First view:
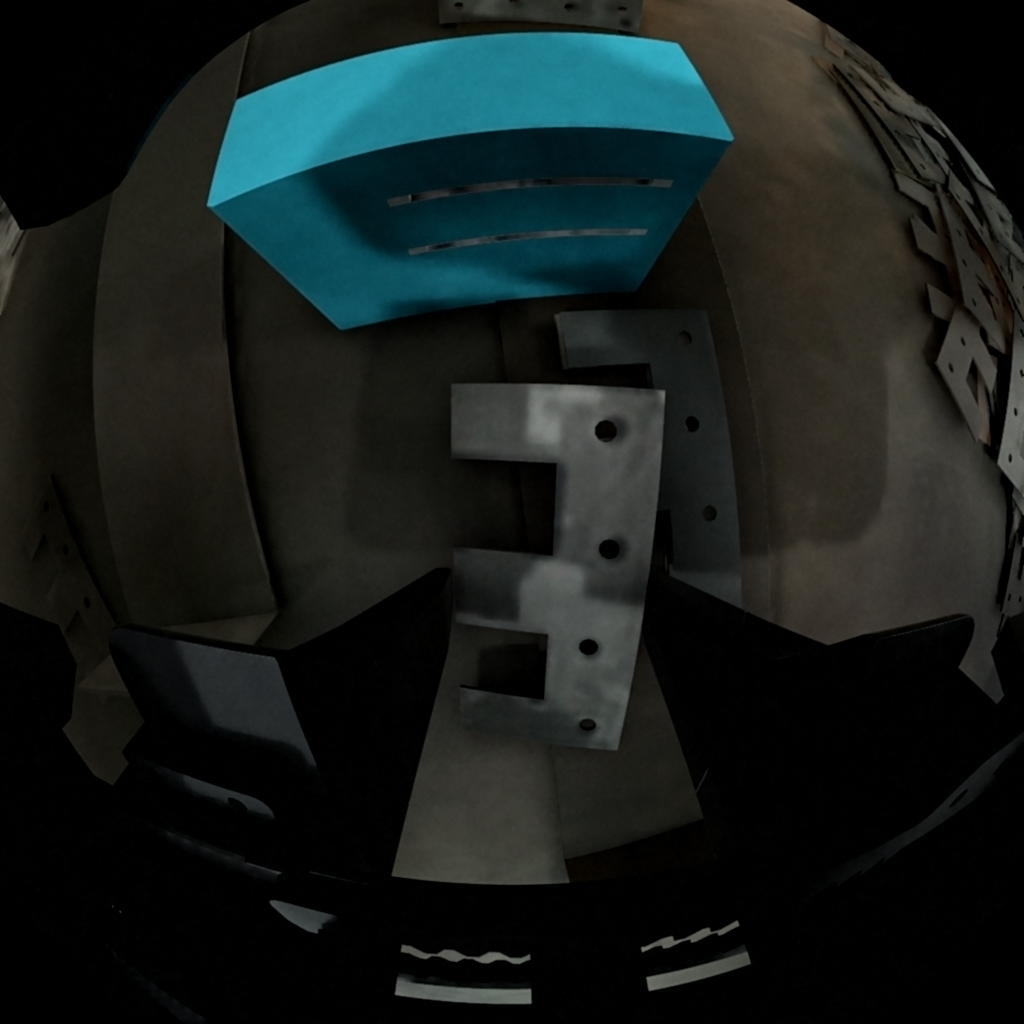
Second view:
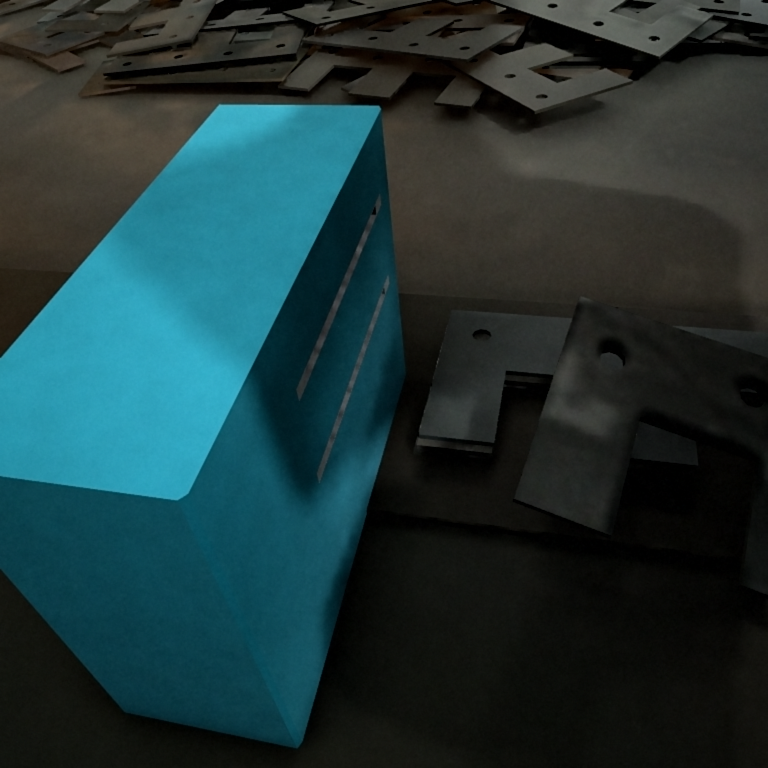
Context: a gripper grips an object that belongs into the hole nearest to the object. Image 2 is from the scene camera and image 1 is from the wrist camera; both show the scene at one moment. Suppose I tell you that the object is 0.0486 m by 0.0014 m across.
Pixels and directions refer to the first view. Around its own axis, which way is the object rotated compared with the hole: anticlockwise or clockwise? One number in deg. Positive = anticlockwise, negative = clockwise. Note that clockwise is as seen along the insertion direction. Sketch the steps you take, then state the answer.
Across its leading end, its midline runs from (452, 383) to (664, 390)
Matched to the hole, that would run from (446, 383) to (659, 390)
So it's rolled about 13° anticlockwise
Final answer: 13
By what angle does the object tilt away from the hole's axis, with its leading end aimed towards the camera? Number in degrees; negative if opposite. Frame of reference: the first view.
12
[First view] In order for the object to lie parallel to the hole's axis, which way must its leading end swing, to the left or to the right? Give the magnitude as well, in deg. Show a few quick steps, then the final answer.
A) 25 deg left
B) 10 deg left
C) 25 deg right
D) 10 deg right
Leading end at (555, 384)
50 mm back along its center line: (547, 591)
If it were straight, that would be at (583, 605)
The difference has a component of 35.3 px to the left
At about 4.2 px/mm, that's 35.3 / 4.2 = 8.4 mm
Its rear end leans asin(8.4 / 50) = 10° that way, so its leading end points to the right
Final answer: B
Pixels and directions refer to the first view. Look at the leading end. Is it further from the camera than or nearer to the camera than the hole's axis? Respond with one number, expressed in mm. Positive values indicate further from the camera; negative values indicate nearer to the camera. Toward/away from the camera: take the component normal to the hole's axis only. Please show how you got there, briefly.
The first view: leading end at (555, 384), hole at (530, 235)
The second view: leading end at (548, 390), hole at (358, 364)
Let g be the gap along the axis, d the offset away from the first view's camera, and s the offset to the right in the first view
s ≈ 0.1 mm
In the first view it looks 33.4 mm out along the axis: 0.84 g + 0.54 d = 33.4
In the second view it looks 1.8 mm across the axis (down is positive): 0.62 d - 0.79 s = 1.8
Solving: g = 37.8 mm, d = 3.0 mm
Final answer: 3.0
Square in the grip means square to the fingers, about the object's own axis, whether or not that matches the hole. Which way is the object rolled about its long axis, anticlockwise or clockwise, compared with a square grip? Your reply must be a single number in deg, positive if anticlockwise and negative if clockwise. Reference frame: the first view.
12
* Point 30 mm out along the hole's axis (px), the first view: (549, 347)
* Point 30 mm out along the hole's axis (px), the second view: (508, 377)
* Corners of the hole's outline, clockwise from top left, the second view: (384, 286), (385, 294), (325, 462), (324, 454)
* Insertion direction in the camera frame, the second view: [-0.97, -0.09, 0.22]
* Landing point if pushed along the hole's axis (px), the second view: (360, 373)
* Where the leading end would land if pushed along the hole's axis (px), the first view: (532, 241)
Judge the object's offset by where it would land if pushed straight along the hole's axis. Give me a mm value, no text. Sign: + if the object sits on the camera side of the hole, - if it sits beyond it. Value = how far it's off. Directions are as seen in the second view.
-2.5
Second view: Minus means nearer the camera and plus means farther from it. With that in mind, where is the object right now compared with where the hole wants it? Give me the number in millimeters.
+2.5 mm
